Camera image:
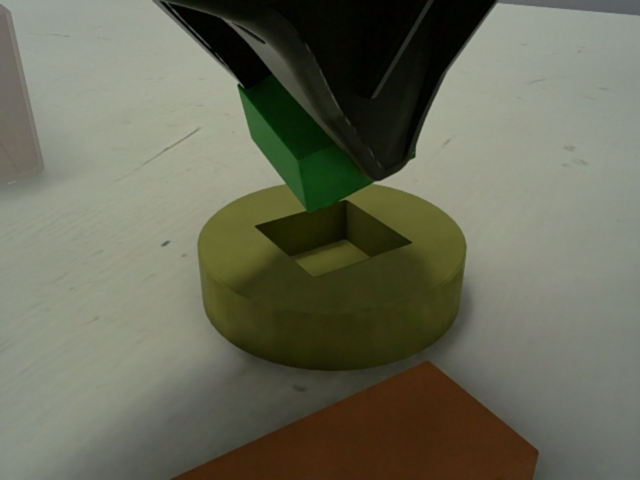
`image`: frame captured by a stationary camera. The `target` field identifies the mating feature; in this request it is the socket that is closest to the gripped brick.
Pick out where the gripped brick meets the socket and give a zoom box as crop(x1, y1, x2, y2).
crop(180, 0, 510, 330)
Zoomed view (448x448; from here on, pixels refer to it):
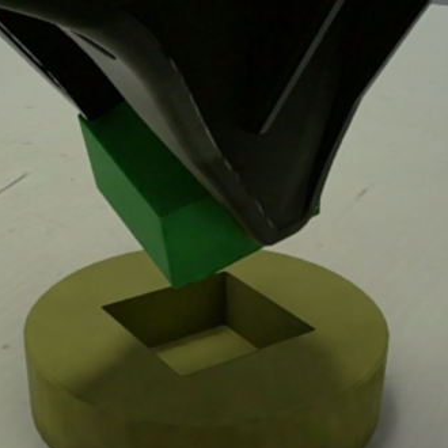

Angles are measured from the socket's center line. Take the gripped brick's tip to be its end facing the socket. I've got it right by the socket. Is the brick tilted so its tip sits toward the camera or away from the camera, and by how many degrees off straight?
Tip away from the camera, 25°
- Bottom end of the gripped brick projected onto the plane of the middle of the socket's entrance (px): x=206, y=318
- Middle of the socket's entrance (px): x=205, y=317
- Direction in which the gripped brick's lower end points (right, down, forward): [0.11, 0.59, 0.80]
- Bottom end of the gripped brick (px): x=207, y=217

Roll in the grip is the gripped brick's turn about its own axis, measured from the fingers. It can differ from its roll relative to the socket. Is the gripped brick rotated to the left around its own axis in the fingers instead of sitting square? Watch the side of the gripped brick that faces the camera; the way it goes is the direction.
Yes

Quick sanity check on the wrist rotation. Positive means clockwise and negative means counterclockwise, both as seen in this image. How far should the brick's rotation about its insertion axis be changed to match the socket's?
-4°

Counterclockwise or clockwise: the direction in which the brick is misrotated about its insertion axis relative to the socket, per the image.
clockwise
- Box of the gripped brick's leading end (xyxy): [118, 151, 301, 291]
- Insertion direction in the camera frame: [0.00, 0.87, 0.49]
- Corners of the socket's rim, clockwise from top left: x=99, y=306, x=225, y=270, x=316, y=329, x=181, y=376
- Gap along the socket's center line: 22.7 mm
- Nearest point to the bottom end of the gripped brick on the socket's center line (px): x=207, y=217
